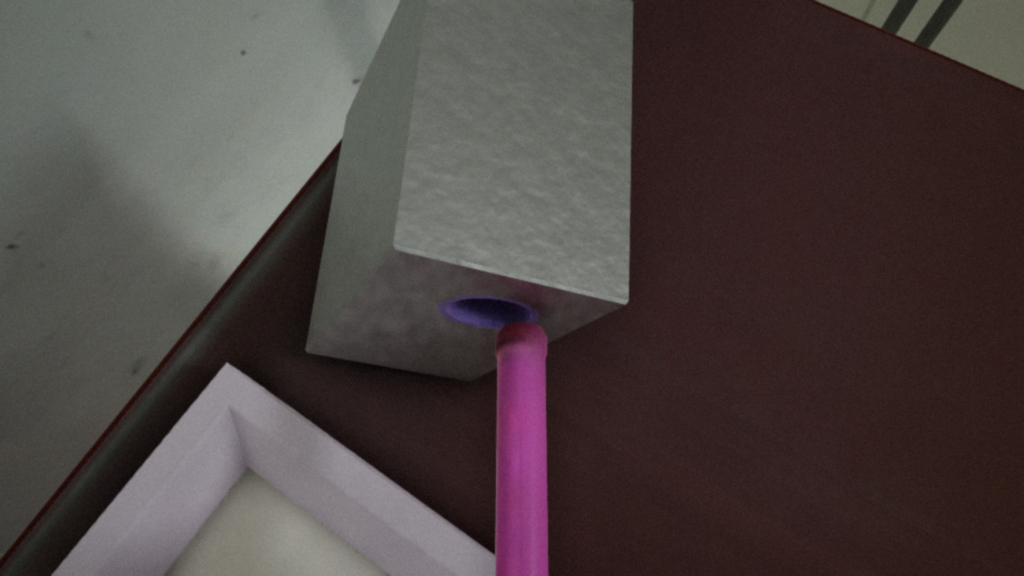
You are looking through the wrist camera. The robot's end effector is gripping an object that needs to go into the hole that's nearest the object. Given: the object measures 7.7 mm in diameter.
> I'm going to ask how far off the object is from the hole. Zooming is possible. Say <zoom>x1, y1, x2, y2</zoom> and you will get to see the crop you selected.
<zoom>360, 240, 630, 510</zoom>
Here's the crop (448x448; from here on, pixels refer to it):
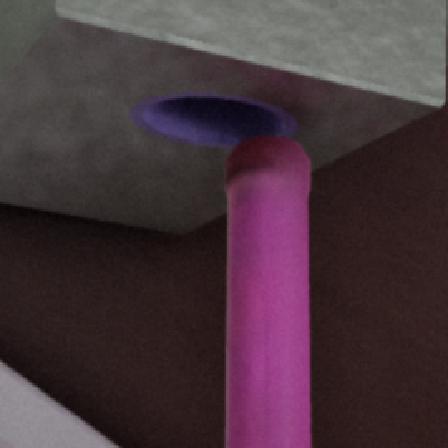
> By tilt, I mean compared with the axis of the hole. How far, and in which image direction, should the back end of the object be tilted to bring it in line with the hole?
4° to the left
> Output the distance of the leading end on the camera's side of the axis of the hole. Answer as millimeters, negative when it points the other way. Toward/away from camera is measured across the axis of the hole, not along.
3.1
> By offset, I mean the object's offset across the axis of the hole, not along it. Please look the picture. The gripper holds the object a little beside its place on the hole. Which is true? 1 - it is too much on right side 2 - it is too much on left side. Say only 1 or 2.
1
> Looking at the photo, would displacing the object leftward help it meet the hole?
Yes
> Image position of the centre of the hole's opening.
[213, 121]
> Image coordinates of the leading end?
[267, 146]
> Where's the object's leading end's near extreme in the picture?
[269, 132]
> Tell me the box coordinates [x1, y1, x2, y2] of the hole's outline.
[142, 97, 284, 143]
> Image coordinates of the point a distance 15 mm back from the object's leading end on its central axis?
[267, 309]
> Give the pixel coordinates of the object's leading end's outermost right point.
[310, 146]
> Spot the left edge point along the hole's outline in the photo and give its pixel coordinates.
[142, 116]
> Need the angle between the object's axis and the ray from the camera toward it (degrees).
72
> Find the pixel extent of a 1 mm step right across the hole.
10.6
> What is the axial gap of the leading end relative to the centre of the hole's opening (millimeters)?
3.0
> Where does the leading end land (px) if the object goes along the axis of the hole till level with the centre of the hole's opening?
[269, 115]
